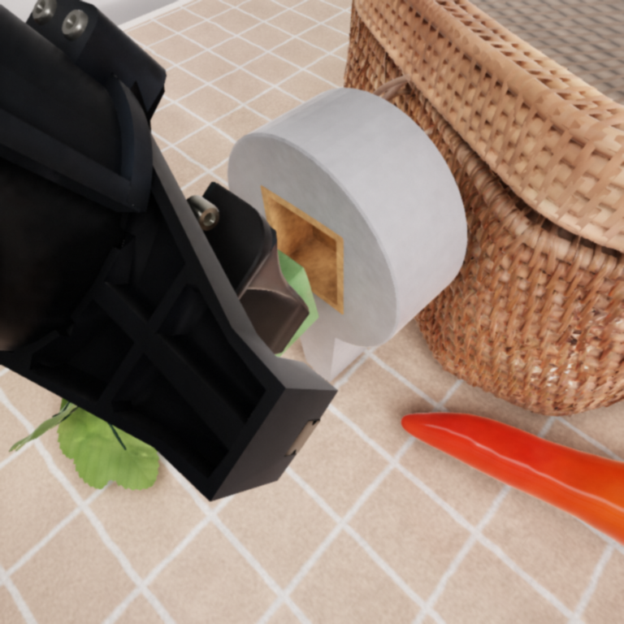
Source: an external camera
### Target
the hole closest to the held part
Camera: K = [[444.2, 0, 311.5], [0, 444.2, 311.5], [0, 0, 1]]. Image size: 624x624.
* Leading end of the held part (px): [282, 271]
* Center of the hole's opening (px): [303, 252]
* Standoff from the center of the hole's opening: 10.9 mm
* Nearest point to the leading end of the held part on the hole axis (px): [282, 267]
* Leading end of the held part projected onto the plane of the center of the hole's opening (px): [303, 256]
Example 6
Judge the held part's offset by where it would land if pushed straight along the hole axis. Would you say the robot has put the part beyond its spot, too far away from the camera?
Yes
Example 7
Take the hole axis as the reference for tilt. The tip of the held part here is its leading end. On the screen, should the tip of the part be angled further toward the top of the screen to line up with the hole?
No
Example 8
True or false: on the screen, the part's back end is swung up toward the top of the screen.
False
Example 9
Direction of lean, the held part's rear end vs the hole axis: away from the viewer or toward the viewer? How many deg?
Away, 6.9 deg
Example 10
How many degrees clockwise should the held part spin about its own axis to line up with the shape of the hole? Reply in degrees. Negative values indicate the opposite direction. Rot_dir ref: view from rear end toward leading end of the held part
-0.4
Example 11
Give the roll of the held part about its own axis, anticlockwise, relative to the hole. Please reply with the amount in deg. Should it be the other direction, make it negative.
-0.4
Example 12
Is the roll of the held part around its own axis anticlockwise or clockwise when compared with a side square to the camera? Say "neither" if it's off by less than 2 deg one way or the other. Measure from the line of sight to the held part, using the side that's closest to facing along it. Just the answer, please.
Anticlockwise
